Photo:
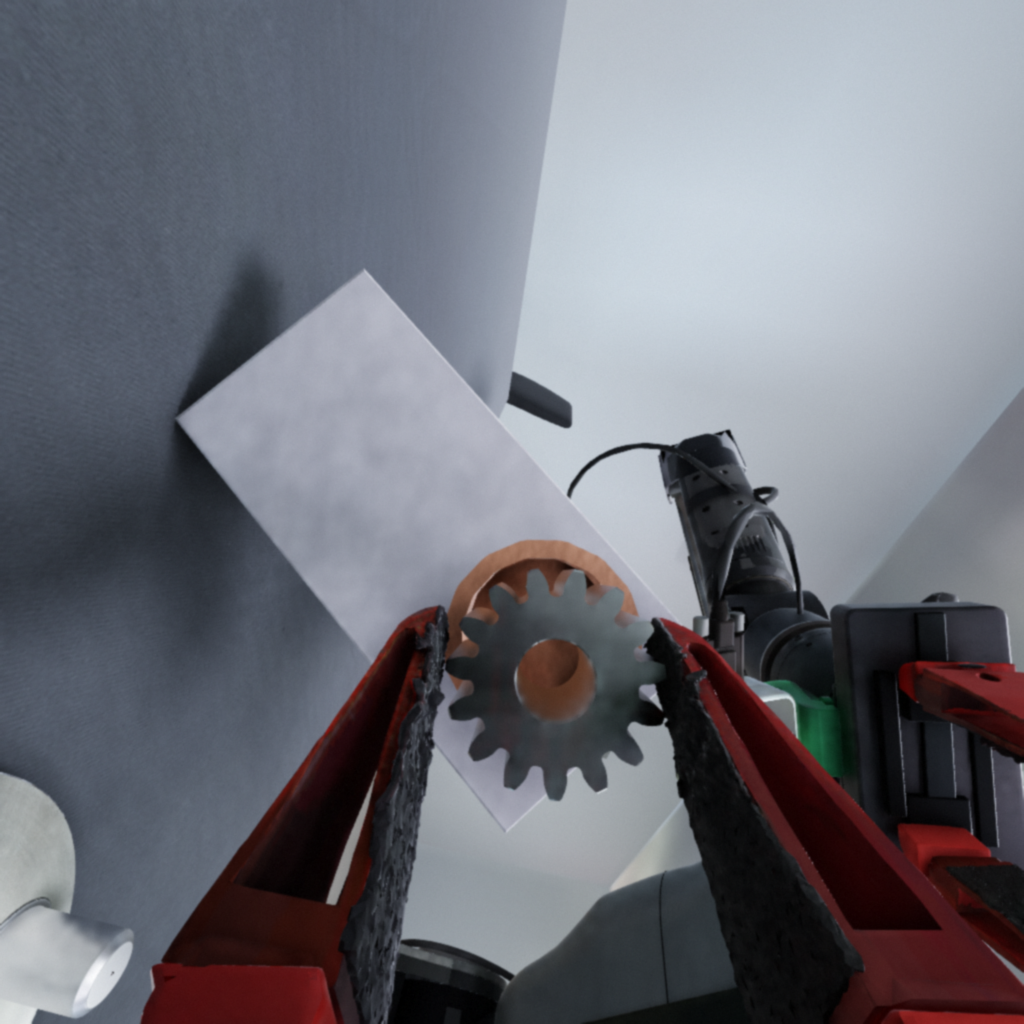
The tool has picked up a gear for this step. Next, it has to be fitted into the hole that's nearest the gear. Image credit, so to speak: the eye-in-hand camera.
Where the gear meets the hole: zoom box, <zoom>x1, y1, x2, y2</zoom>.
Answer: <zoom>380, 440, 750, 810</zoom>
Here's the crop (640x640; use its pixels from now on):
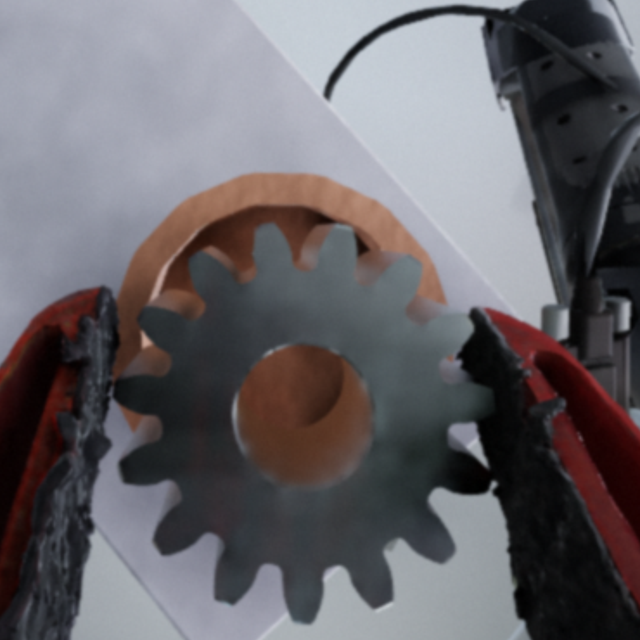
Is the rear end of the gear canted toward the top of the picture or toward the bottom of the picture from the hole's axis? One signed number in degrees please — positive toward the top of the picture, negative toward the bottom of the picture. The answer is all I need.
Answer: 1.5
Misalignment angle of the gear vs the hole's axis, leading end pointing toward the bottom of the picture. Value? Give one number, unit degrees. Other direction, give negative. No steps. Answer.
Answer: 1.5
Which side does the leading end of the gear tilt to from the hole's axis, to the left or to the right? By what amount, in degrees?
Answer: Right, 0.4°
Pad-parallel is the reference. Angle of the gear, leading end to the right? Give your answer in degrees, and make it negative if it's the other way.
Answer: 0.9
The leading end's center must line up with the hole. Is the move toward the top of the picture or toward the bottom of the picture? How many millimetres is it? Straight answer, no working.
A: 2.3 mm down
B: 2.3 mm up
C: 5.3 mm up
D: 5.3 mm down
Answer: B
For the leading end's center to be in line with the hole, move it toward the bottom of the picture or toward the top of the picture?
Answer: Up
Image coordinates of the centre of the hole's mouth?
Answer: [281, 344]
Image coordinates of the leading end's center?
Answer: [290, 373]
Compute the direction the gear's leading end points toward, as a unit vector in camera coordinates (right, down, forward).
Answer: [0.02, 0.14, 0.99]
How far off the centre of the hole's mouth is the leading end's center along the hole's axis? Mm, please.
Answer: Unclear from nearly end-on: about 0 to 14 mm. A look from the side would settle it.
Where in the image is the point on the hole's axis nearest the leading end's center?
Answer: [285, 356]
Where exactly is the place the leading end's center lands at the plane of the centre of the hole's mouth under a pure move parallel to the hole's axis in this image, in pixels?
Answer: [286, 359]
